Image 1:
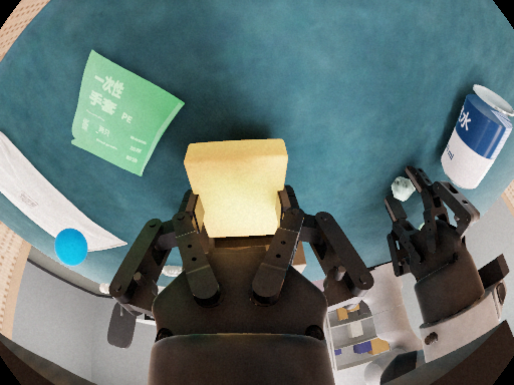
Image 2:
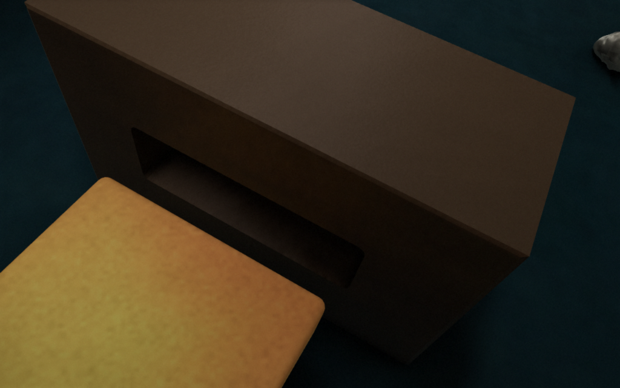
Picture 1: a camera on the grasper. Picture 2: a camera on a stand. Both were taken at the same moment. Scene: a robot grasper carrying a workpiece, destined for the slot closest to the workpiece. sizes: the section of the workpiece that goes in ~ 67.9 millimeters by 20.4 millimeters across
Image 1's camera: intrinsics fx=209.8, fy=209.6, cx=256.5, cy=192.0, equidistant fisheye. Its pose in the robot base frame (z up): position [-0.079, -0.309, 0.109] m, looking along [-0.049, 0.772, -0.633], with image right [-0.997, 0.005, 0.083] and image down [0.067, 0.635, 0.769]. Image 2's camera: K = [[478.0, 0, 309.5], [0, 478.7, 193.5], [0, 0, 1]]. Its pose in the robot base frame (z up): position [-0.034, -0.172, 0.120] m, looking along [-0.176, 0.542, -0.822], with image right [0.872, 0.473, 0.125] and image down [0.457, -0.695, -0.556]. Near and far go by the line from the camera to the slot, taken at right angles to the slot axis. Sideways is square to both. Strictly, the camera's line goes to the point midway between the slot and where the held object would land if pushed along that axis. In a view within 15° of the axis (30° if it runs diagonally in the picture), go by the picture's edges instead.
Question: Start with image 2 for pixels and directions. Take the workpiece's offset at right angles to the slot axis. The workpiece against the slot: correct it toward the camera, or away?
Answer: toward the camera
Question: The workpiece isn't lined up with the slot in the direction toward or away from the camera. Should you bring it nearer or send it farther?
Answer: Nearer
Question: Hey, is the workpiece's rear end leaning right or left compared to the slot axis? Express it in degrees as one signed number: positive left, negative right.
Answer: -0.4
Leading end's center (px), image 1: x=242, y=227
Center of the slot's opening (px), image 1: x=242, y=236
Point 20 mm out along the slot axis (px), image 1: x=241, y=226
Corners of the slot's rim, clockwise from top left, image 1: x=209, y=228, x=275, y=223, x=278, y=243, x=208, y=248
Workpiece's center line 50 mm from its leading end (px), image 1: x=238, y=196
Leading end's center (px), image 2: x=212, y=250
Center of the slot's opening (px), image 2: x=241, y=209
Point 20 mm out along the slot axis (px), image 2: x=198, y=265
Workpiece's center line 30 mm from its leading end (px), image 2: x=138, y=348
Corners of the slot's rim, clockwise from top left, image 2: x=129, y=124, x=366, y=251, x=347, y=290, x=143, y=177
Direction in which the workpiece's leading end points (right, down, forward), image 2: [0.47, -0.70, 0.54]
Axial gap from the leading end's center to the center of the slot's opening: 14 mm
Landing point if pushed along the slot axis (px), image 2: x=240, y=214
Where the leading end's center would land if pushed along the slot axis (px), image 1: x=242, y=234
